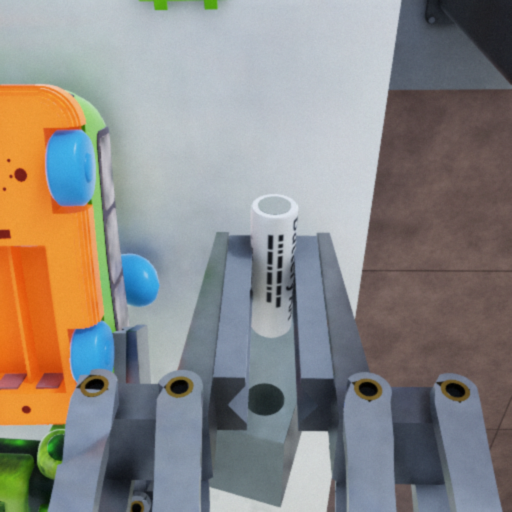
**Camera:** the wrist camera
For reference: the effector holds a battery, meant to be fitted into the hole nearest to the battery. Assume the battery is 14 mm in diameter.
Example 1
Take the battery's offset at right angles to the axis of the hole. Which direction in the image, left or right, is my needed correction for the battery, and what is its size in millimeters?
Left, 1.7 mm
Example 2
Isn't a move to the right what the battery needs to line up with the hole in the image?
No
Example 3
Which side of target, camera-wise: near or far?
Far.
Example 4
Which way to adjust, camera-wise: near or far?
Near.
